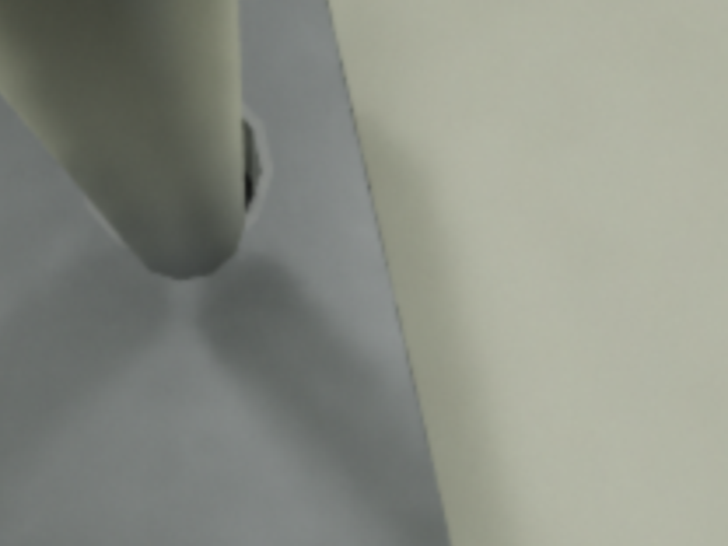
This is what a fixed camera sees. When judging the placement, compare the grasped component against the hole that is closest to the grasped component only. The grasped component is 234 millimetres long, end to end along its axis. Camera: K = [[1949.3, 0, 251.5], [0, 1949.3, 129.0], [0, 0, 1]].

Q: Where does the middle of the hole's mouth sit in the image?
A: x=175, y=165
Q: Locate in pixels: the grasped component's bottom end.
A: x=183, y=218
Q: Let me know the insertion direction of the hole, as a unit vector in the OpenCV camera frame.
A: [-0.01, 0.26, 0.97]
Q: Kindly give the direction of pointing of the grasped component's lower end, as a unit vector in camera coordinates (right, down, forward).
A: [0.00, 0.14, 0.99]
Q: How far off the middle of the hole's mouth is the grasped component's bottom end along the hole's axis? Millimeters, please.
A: Can't tell exactly when looking along the axis: probably 8 to 24 mm. A look from the side would help.
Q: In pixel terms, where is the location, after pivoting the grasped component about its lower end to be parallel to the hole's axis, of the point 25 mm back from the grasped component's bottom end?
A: x=175, y=126
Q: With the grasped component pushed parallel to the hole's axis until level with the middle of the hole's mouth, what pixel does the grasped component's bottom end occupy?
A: x=186, y=251
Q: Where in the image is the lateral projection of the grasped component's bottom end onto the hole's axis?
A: x=171, y=127
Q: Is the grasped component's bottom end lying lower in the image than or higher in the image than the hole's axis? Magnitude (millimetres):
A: 7 mm lower
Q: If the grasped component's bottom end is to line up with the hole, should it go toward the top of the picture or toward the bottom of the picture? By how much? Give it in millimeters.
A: 7 mm up
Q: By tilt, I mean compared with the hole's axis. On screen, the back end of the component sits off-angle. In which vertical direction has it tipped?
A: Down
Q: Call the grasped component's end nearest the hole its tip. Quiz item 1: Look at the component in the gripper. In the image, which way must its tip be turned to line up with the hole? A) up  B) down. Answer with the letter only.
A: B
